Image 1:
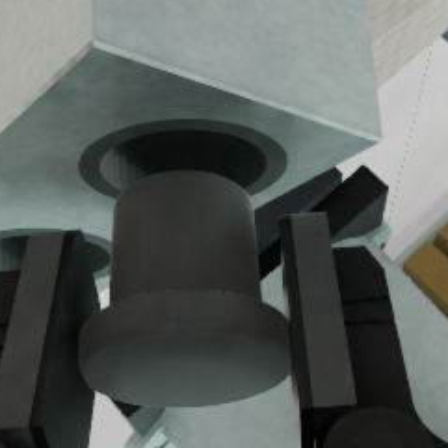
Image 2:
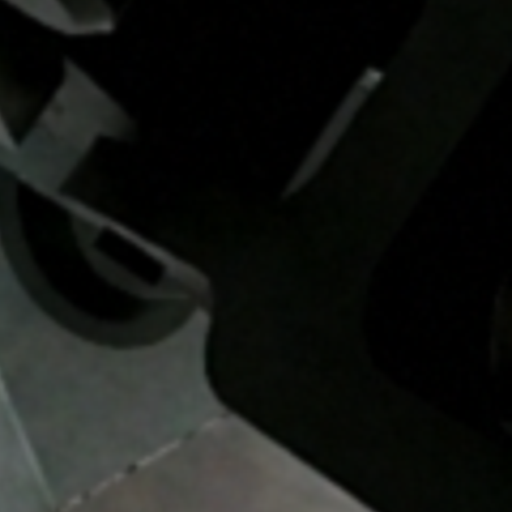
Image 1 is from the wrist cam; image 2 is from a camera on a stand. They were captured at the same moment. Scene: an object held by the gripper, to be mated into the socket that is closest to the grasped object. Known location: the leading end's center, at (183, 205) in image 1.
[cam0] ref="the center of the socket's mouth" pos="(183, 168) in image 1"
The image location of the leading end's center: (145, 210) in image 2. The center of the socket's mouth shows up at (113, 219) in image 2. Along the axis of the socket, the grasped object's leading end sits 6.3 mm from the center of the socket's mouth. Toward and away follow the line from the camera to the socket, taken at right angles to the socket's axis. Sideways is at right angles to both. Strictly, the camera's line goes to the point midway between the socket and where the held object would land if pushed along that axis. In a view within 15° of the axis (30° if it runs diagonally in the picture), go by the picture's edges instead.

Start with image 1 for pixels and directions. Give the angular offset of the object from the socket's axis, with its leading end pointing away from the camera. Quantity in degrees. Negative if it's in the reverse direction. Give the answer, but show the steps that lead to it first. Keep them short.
Leading end at (183, 205)
20 mm back along its center line: (186, 323)
If it were straight, that would be at (187, 331)
The difference has a component of 5.8 px towards the camera
At about 1.86 px/mm, that's 5.8 / 1.86 = 3.1 mm
Its rear end leans asin(3.1 / 20) = 9° that way, so its leading end points away from the camera
So: 9
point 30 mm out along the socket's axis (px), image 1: (190, 356)
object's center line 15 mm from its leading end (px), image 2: (220, 197)
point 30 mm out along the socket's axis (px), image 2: (282, 157)
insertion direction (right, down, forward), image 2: [-0.75, 0.10, 0.65]
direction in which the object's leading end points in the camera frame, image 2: [-0.70, -0.04, 0.71]
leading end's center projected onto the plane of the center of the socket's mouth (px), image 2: (114, 221)
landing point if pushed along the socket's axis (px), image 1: (182, 167)
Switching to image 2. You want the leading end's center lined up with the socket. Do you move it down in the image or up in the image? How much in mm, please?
0.3 mm up
